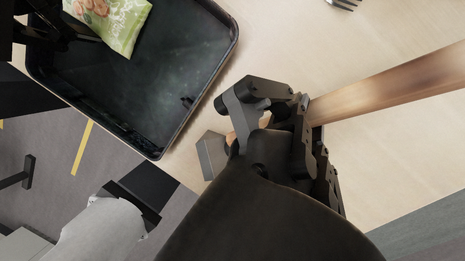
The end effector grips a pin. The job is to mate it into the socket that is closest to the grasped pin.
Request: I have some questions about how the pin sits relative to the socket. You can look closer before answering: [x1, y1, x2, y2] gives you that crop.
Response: [190, 90, 290, 190]
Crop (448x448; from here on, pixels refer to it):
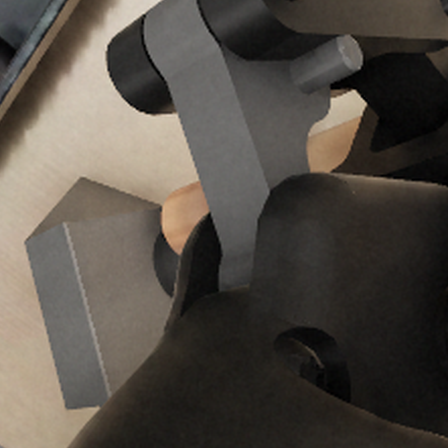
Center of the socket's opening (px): [185, 263]
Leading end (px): [187, 224]
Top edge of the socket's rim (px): [171, 224]
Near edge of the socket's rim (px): [156, 275]
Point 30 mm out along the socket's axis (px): [244, 244]
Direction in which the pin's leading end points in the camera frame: [-0.64, 0.26, 0.72]
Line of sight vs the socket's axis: 45°
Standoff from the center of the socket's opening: 6 mm
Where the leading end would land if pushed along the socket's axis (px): [177, 228]
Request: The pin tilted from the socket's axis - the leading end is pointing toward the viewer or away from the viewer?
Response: Away
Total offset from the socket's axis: 13 mm
